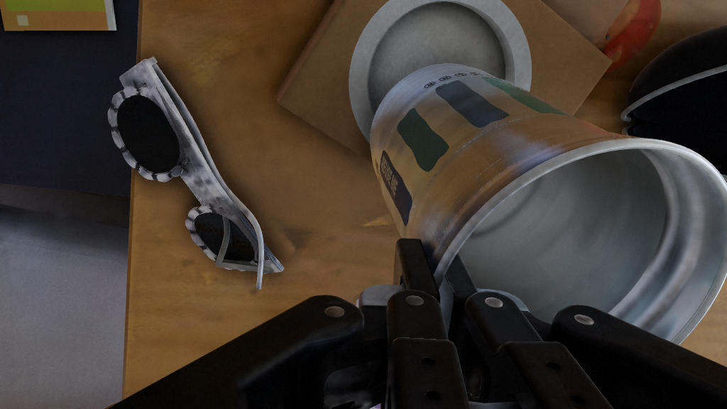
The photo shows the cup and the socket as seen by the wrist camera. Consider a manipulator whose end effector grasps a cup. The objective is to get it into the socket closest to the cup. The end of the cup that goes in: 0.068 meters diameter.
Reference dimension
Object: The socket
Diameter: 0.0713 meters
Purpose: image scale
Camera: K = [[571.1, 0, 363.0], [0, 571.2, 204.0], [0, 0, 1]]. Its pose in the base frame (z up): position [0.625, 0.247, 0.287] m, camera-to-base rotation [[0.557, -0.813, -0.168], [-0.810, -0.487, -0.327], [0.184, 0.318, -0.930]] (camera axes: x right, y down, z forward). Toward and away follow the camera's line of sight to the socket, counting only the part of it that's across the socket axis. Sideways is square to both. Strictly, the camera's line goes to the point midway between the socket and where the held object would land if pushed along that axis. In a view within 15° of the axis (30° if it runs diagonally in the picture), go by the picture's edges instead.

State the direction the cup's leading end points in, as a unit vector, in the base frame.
[0.13, 0.15, -0.98]
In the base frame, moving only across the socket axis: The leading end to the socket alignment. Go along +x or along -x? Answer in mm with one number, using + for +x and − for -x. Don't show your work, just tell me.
+20.2
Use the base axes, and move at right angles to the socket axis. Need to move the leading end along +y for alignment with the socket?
yes
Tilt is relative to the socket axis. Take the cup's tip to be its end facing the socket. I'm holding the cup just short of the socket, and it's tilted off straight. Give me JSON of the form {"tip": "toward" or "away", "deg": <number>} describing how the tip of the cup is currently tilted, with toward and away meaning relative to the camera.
{"tip": "toward", "deg": 8}
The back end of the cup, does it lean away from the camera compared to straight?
Yes
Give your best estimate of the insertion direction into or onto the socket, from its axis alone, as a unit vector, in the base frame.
[0.00, 0.00, -1.00]
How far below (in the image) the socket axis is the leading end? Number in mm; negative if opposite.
+21.2
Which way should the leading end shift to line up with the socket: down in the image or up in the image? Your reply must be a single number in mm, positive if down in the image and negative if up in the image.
-21.2
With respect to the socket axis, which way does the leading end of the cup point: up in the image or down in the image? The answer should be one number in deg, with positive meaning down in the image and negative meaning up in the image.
-8
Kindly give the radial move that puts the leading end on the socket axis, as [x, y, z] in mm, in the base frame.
[20.2, 9.3, 0.0]
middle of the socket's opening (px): (442, 82)
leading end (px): (437, 132)
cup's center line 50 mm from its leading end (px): (480, 181)
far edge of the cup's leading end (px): (491, 157)
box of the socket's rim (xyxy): [367, 1, 514, 156]
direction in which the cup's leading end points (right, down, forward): [-0.23, -0.49, 0.84]
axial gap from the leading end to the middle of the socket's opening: 7.2 mm
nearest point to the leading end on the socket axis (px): (447, 84)
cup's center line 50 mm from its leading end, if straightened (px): (477, 158)
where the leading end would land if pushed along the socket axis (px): (432, 129)
